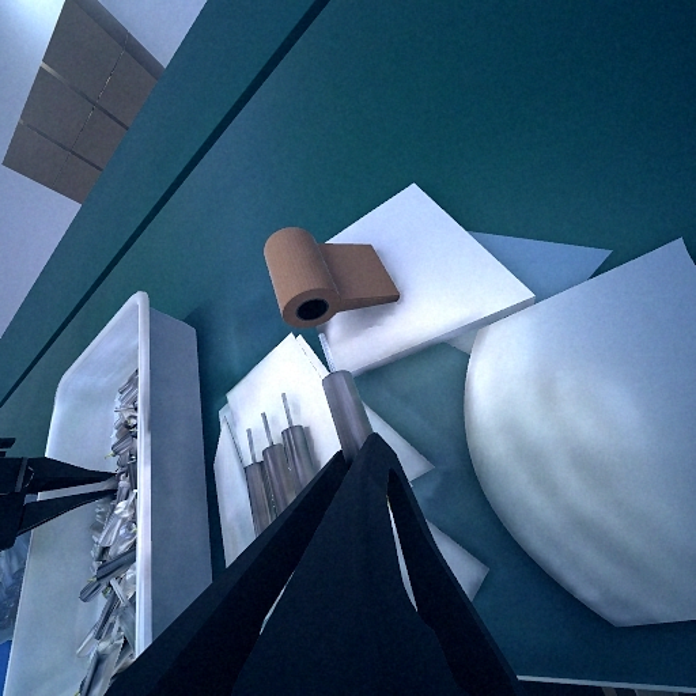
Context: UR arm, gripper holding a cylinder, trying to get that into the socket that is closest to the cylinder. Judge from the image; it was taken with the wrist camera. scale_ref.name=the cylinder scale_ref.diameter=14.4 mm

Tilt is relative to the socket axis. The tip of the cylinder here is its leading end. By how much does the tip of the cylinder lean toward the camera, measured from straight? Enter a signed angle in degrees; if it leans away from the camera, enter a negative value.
-5°
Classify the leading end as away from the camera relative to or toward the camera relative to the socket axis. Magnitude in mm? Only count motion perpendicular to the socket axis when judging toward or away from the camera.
Away, 2 mm
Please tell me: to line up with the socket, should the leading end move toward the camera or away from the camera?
Toward
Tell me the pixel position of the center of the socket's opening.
(312, 310)
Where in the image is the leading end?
(321, 334)
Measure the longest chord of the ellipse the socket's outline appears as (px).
30 px
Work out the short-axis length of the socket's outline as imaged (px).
18 px
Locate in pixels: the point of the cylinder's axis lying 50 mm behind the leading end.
(352, 425)
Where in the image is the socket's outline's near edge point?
(309, 300)
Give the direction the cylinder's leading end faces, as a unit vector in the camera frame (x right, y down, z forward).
[-0.32, -0.79, 0.52]
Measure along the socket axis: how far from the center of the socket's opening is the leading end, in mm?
15 mm
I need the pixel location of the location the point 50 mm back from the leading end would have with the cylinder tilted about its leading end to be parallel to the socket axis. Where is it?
(355, 427)
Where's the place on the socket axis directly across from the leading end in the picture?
(320, 332)
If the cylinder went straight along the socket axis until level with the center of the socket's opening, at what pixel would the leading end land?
(313, 312)
